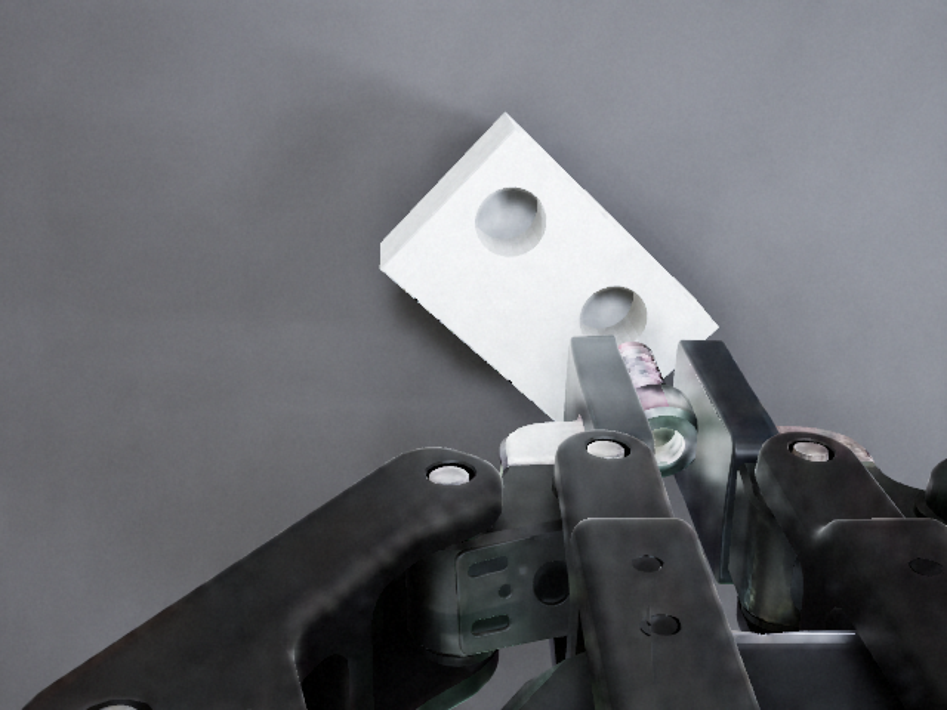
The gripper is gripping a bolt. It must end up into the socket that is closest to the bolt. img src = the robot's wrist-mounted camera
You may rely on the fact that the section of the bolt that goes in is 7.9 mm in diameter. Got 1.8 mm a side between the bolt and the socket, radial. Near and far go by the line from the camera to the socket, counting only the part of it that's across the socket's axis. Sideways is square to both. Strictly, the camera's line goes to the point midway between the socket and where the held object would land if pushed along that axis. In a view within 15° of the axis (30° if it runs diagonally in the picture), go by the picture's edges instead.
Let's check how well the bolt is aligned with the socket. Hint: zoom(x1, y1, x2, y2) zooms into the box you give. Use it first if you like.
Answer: zoom(470, 200, 740, 470)
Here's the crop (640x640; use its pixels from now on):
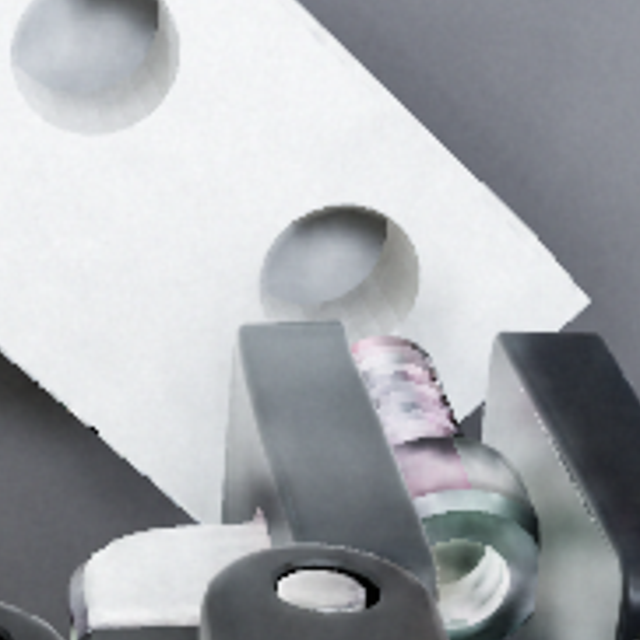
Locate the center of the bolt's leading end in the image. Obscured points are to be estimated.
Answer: (379, 384)
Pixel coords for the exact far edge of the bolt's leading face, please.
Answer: (404, 425)
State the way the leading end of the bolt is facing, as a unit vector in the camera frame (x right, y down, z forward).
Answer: [-0.06, -0.52, 0.85]
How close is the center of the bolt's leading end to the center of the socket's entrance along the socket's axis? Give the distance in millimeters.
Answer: 5 mm
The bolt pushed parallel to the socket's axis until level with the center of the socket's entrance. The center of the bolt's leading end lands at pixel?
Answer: (363, 355)
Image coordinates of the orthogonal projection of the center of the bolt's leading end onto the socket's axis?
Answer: (355, 308)
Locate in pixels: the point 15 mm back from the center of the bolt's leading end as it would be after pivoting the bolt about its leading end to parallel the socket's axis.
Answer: (430, 474)
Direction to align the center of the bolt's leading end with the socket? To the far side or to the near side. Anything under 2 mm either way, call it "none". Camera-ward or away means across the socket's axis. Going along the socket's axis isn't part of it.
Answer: near side
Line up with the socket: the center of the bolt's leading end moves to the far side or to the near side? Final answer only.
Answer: near side
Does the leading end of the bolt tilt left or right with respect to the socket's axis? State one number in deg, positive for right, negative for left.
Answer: 5
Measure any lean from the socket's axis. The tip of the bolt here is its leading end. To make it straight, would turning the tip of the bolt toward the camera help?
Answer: No
